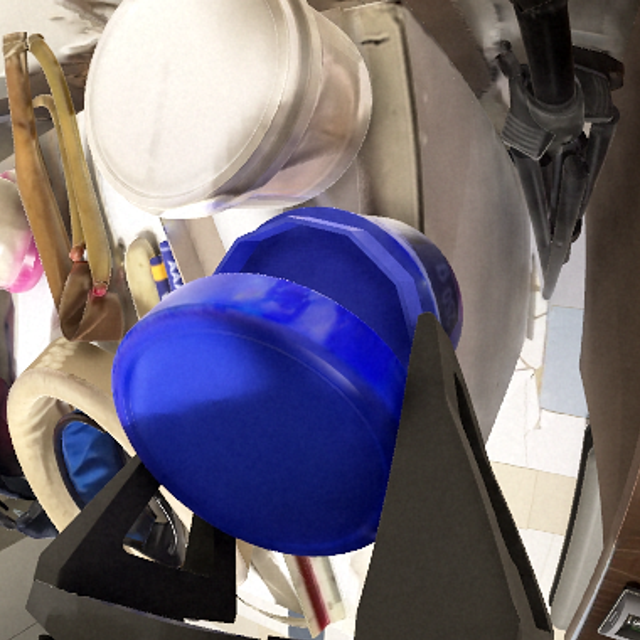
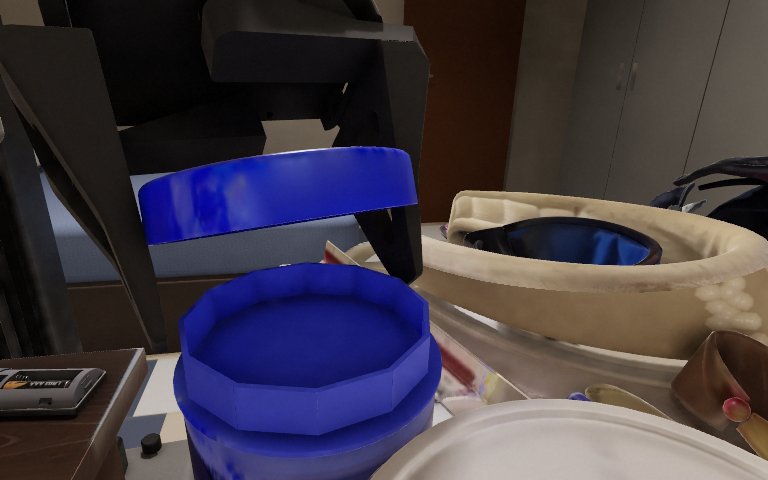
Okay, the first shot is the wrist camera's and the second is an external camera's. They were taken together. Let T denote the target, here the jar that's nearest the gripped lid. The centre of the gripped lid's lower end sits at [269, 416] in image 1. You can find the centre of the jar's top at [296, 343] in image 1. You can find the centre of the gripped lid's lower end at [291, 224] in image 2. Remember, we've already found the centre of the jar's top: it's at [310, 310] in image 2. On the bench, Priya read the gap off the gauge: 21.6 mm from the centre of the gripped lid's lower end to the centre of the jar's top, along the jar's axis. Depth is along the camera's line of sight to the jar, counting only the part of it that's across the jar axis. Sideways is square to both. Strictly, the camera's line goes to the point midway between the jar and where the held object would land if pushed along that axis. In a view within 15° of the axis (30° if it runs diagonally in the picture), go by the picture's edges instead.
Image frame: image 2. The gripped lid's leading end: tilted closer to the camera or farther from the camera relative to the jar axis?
closer
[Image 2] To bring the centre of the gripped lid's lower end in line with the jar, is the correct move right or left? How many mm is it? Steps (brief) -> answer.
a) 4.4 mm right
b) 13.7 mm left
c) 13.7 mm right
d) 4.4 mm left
Leading end at [291, 224], jar at [310, 310]
Gap along the axis ≈ 21.6 mm
Pushed straight on, it lands at [294, 290]
Its miss has a component of 15.2 px left
Scale that way ≈ 3.44 px/mm
Offset = 15.2 / 3.44 = 4.4 mm
=> a
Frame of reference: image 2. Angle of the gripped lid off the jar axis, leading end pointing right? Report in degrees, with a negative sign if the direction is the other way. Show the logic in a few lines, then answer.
Leading end at [291, 224]
10 mm back along its center line: [285, 190]
If it were straight, that would be at [289, 190]
The difference has a component of 4.4 px left
At about 3.57 px/mm, that's 4.4 / 3.57 = 1.2 mm
Its rear end leans asin(1.2 / 10) = 7° that way, so its leading end points right
=> 7
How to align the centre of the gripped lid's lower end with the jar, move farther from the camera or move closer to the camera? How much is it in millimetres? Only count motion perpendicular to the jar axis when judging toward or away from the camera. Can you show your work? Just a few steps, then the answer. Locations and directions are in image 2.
Image 2: leading end at [291, 224], jar at [310, 310]
Image 1: leading end at [269, 416], jar at [296, 343]
Let g be the gap along the axis, d the offset away from image 2's camera, and s the offset to the right in image 2
s ≈ -4.4 mm
In image 2 it looks 25.2 mm out along the axis: 0.87 g + 0.49 d + 0.01 s = 25.2
In image 1 it looks 13.9 mm across the axis (down is positive): 0.91 d - 0.41 s = 13.9
Solving: g = 21.5 mm, d = 13.3 mm
=> closer, 13.3 mm
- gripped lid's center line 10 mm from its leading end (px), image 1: [252, 444]
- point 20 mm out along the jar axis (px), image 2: [308, 244]
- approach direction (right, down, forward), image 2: [-0.03, 0.94, 0.35]
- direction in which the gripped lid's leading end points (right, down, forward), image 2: [0.15, 0.99, 0.06]
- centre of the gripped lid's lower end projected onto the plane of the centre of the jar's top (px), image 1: [311, 390]
